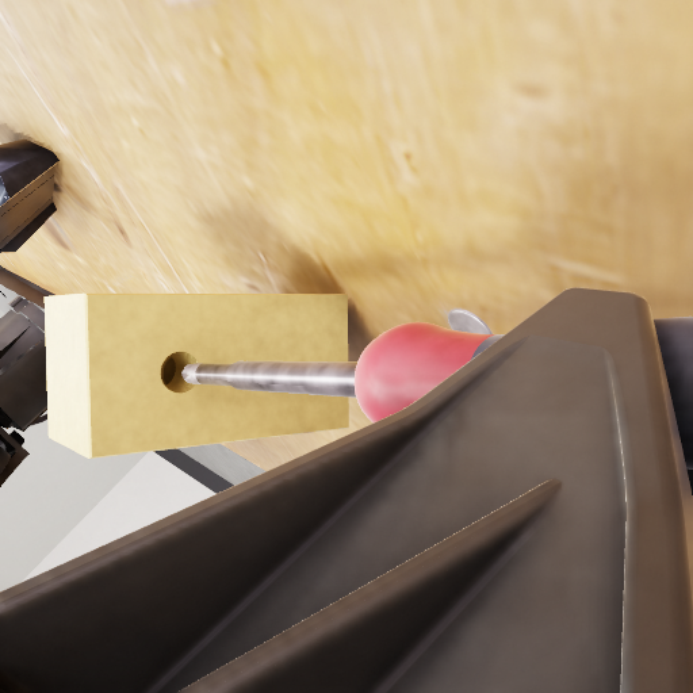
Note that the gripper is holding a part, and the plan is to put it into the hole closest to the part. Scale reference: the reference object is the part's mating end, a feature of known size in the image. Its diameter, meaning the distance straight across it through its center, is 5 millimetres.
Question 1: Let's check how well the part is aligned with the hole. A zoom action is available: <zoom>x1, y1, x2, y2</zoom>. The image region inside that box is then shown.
<zoom>110, 290, 270, 450</zoom>
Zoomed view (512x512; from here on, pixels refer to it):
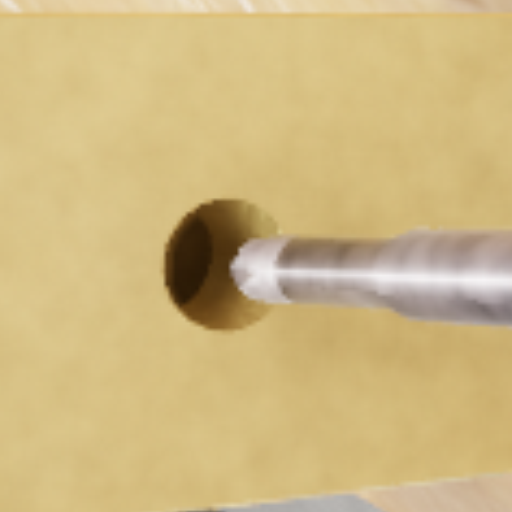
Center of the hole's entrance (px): [227, 264]
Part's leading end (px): [238, 267]
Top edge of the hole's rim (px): [238, 199]
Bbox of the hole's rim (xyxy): [163, 198, 289, 331]
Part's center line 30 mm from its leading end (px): [437, 275]
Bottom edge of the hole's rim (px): [215, 331]
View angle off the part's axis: 26 degrees
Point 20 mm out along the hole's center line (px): [332, 281]
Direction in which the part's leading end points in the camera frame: [-0.61, 0.01, 0.79]

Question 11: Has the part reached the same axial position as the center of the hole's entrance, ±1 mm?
No
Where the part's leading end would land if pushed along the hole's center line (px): [194, 260]

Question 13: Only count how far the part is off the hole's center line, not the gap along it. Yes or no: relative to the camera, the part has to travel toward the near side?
No

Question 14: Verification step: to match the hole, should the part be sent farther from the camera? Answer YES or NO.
YES

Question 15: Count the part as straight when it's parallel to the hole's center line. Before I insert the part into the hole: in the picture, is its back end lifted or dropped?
Lifted

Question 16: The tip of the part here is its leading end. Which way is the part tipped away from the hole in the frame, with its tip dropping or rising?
dropping

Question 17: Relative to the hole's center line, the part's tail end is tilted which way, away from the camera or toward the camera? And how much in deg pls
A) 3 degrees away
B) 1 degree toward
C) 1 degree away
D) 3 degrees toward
A

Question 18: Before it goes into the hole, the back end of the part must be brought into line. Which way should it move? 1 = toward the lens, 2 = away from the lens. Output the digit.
1
